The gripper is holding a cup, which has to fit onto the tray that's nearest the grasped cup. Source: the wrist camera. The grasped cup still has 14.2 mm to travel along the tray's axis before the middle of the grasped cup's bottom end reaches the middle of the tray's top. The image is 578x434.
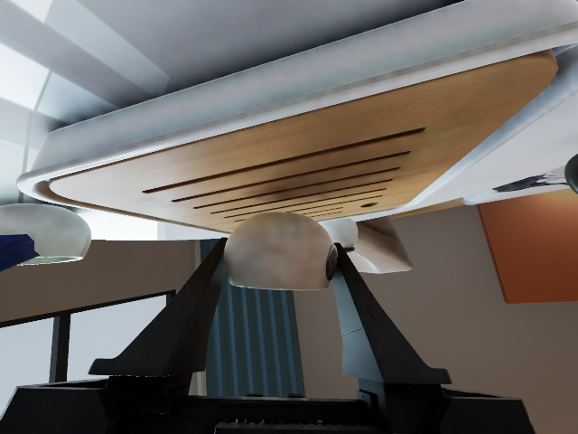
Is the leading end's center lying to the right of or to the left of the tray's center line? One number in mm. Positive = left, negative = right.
+10.9

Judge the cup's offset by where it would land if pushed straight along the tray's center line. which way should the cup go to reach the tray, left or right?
right

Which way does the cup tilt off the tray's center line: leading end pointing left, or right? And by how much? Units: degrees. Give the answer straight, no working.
right, 9 degrees

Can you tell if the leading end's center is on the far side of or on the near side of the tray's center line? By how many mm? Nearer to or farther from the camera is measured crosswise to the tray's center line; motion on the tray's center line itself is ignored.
Unclear from this view: somewhere between 24.0 mm to the near side and 12.0 mm to the near side. I'd look again from closer, or from another side.

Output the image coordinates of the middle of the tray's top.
[296, 201]

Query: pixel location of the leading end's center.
[282, 218]

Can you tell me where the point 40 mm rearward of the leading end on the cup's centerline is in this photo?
[279, 284]

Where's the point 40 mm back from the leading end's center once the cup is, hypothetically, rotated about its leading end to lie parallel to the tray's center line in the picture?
[289, 284]

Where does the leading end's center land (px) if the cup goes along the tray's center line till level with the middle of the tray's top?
[279, 197]
